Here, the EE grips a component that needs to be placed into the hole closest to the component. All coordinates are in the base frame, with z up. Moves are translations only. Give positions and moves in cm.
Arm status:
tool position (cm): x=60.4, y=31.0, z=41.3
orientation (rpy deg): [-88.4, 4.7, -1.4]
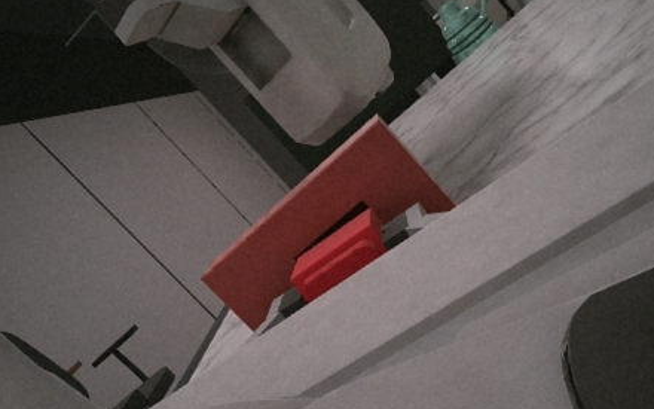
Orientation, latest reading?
[-88.4, 4.7, -1.4]
